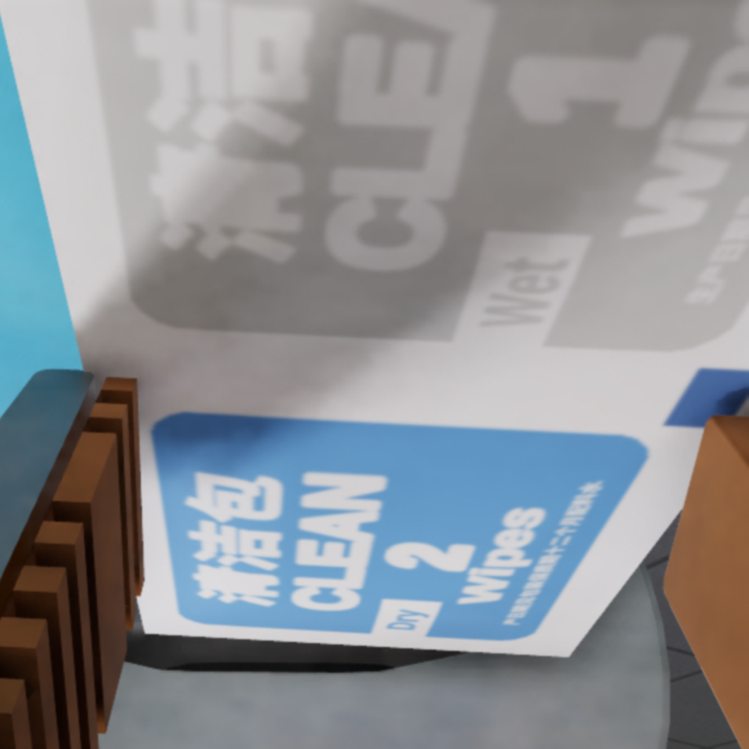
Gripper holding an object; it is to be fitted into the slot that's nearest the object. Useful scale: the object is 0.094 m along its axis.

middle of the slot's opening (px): (268, 643)
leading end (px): (355, 644)
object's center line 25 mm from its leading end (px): (382, 536)
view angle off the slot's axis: 22 degrees
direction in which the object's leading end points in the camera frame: [0.00, 0.49, 0.87]
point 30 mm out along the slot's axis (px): (225, 524)
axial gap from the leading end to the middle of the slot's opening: 6 mm
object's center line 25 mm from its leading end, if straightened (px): (340, 541)
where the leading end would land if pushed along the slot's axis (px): (358, 663)
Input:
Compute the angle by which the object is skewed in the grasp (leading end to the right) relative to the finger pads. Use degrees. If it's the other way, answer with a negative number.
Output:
-1
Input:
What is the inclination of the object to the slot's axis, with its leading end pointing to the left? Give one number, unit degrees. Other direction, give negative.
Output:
8
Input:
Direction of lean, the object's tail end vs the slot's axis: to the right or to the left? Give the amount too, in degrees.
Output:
8 degrees right
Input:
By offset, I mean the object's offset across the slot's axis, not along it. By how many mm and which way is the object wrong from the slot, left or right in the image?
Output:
9 mm right
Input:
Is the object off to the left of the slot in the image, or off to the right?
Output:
It's off to the right.
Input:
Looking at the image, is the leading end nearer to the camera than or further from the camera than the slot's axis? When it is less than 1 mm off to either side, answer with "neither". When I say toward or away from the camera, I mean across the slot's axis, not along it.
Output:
nearer
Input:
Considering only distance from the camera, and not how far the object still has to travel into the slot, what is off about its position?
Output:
It is too close to the camera
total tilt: 8 degrees
